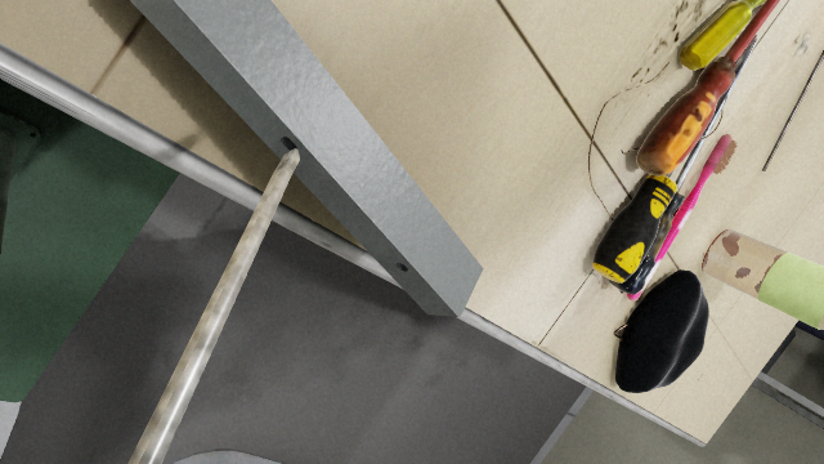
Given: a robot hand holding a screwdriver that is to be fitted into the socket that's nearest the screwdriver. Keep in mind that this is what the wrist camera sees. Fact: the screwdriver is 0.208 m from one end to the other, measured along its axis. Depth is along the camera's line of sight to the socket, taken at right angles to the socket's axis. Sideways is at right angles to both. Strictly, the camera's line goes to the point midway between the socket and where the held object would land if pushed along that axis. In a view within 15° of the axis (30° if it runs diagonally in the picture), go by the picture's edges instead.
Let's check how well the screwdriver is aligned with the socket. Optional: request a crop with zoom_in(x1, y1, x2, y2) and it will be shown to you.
zoom_in(210, 100, 340, 230)
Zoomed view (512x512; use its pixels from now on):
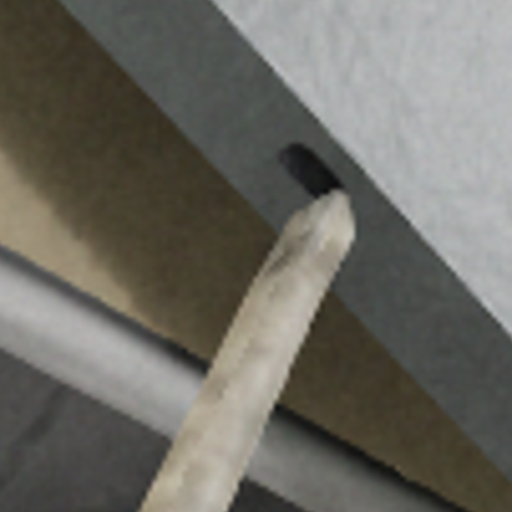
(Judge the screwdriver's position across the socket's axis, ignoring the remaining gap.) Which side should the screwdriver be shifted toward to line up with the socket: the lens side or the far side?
the far side
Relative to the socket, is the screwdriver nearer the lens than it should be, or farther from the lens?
Nearer
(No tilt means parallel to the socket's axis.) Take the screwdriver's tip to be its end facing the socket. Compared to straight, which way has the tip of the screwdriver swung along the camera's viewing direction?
Away from the camera
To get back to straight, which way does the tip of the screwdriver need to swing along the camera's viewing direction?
Toward the camera
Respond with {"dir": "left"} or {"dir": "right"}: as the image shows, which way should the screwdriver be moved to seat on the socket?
{"dir": "left"}
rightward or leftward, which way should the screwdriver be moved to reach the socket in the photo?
leftward
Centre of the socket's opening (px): (311, 172)
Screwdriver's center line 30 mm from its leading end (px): (232, 418)
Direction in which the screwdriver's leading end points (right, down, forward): [0.11, -0.70, 0.71]
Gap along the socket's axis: 0.005 m
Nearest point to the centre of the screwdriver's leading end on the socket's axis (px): (282, 206)
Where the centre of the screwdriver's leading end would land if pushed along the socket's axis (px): (368, 159)
